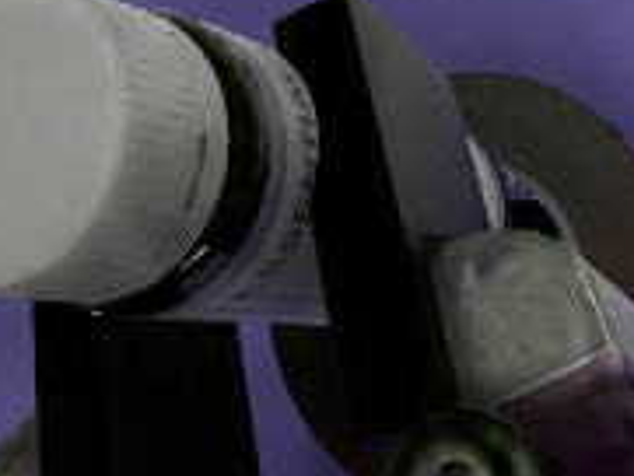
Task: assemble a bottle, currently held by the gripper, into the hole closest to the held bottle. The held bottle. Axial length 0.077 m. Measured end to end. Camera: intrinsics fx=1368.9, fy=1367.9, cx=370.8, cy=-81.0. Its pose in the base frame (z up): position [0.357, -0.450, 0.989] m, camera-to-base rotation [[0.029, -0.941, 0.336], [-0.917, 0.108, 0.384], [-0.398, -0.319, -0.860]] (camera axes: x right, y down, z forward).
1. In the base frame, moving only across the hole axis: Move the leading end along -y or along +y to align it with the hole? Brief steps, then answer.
Move down in the image ≈ 5.6 mm, along [-0.96, 0.28, 0.00]
Move farther from the camera ≈ -4.4 mm, along [0.28, 0.96, 0.00]
y: 5.6 × 0.28 + -4.4 × 0.96 = -2.7 mm
So: -y

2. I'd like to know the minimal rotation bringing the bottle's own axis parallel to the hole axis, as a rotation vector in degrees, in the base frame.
[0, 3, 0]

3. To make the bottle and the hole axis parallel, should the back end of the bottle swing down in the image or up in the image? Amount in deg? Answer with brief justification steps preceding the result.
Leading end at [418, 220]
50 mm back along its center line: [195, 172]
If it were straight, that would be at [197, 143]
The difference has a component of 28.6 px down in the image
At about 12.27 px/mm, that's 28.6 / 12.27 = 2.3 mm
Its back end leans asin(2.3 / 50) = 3° that way, so its leading end points up in the image
So: Up, 3°

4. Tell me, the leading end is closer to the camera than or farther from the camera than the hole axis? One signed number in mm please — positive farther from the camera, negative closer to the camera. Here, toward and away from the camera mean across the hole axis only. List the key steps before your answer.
Leading end at [418, 220], hole at [463, 286]
Gap along the axis ≈ 8.3 mm
Pushed straight in, it lands at [443, 229]
Its miss has a component of 34.5 px farther from the camera
Scale that way ≈ 7.91 px/mm
Offset = 34.5 / 7.91 = 4.4 mm
So: 4.4

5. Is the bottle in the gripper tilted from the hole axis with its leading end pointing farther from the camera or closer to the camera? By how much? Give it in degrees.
Farther, 1°

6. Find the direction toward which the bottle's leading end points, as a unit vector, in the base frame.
[0.05, 0.00, -1.00]

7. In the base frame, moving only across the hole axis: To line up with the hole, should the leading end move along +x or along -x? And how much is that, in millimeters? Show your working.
Move down in the image ≈ 5.6 mm, along [-0.96, 0.28, 0.00]
Move farther from the camera ≈ -4.4 mm, along [0.28, 0.96, 0.00]
x: 5.6 × -0.96 + -4.4 × 0.28 = -6.6 mm
So: -x, 6.6 mm

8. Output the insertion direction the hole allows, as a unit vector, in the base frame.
[0.00, 0.00, -1.00]
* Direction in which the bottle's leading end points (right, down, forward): [0.40, 0.27, 0.88]
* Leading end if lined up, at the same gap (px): [438, 279]
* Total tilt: 3°
